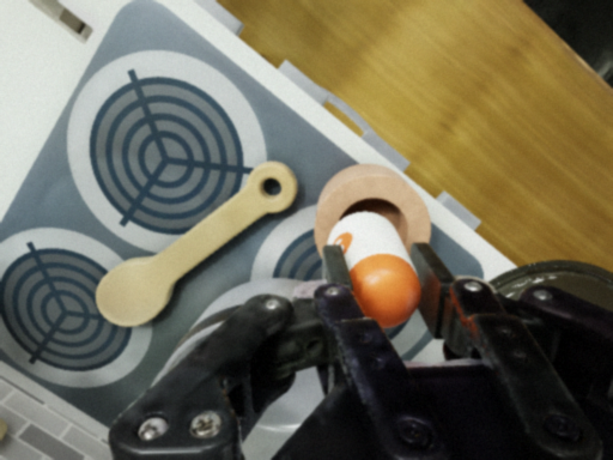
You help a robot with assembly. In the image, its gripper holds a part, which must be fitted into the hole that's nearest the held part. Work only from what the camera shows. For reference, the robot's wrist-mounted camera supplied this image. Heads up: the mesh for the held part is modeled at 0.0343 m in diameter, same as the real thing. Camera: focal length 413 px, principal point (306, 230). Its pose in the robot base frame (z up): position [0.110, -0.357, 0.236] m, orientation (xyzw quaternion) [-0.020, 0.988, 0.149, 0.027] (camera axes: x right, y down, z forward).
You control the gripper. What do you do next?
Swing the part's rear end 4.1 deg to the left and 3.4 deg nearer to the camera, pivoting on its leading end. Shift the part 6.1 mm to the right and 2.1 mm nearer to the camera. Then push it straight in.
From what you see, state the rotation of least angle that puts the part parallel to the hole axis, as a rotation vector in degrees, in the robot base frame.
[2, 5, 0]
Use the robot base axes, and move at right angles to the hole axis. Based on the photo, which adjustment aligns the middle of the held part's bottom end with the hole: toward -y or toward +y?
-y
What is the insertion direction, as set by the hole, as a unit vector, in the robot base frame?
[0.00, 0.00, -1.00]
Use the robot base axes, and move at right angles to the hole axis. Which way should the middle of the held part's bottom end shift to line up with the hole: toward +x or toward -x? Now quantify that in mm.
-x, 5.2 mm
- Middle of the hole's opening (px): (372, 232)
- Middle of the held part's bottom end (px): (362, 244)
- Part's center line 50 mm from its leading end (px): (383, 293)
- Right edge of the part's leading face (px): (396, 234)
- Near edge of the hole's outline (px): (363, 199)
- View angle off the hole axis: 18.3 deg
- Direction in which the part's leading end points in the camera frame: [-0.03, -0.33, 0.94]
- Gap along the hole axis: 7.7 mm
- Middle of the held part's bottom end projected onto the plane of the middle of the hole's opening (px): (361, 239)
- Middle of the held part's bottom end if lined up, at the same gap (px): (373, 237)
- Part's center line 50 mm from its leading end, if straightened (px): (371, 288)
